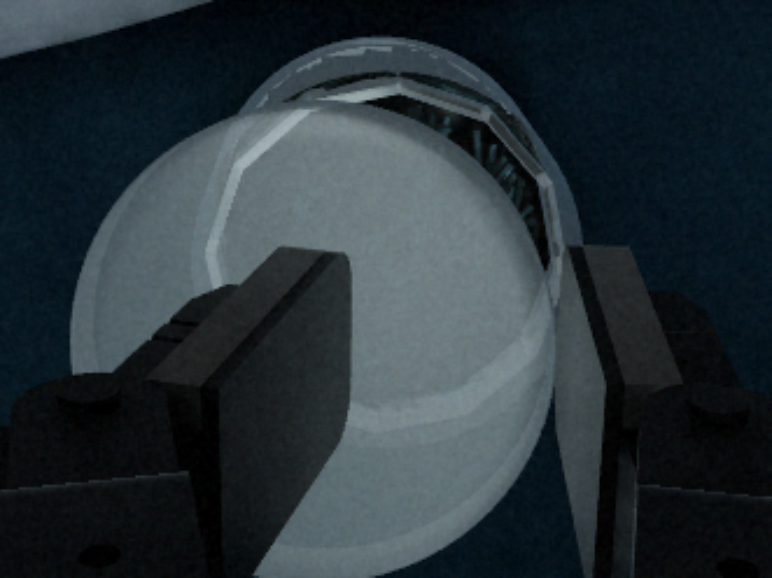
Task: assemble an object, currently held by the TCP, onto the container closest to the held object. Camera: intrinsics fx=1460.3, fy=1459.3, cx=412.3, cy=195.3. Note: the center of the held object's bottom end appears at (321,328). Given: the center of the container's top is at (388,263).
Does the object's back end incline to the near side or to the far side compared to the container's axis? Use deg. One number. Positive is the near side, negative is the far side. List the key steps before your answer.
If it were straight, the object would be seen about 19° from end-on
It's seen about 13° from end-on
Its back end leans 19 - 13 = 6° to the near side, so its leading end points to the far side
Answer: 6

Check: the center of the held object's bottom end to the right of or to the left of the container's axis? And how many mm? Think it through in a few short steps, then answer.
Leading end at (321,328), container at (388,263)
Gap along the axis ≈ 20.5 mm
Pushed straight on, it lands at (322,278)
Its miss has a component of 66.5 px left
Scale that way ≈ 7.6 px/mm
Offset = 66.5 / 7.6 = 8.8 mm
Answer: left, 8.8 mm

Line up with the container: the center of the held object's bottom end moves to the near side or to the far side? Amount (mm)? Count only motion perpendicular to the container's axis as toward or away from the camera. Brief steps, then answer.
Leading end at (321,328), container at (388,263)
Gap along the axis ≈ 20.5 mm
Pushed straight on, it lands at (322,278)
Its miss has a component of 11.6 px to the far side
Scale that way ≈ 7.29 px/mm
Offset = 11.6 / 7.29 = 1.6 mm
Answer: near side, 1.6 mm

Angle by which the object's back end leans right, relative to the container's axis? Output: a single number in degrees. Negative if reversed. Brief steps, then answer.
Leading end at (321,328)
10 mm back along its center line: (313,347)
If it were straight, that would be at (320,357)
The difference has a component of 6.5 px left
At about 9.01 px/mm, that's 6.5 / 9.01 = 0.7 mm
Its back end leans asin(0.7 / 10) = 4° that way, so its leading end points right
Answer: -4
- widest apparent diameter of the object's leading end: 458 px
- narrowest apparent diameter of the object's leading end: 445 px
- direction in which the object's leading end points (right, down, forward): [0.02, -0.12, 0.99]
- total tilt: 8°
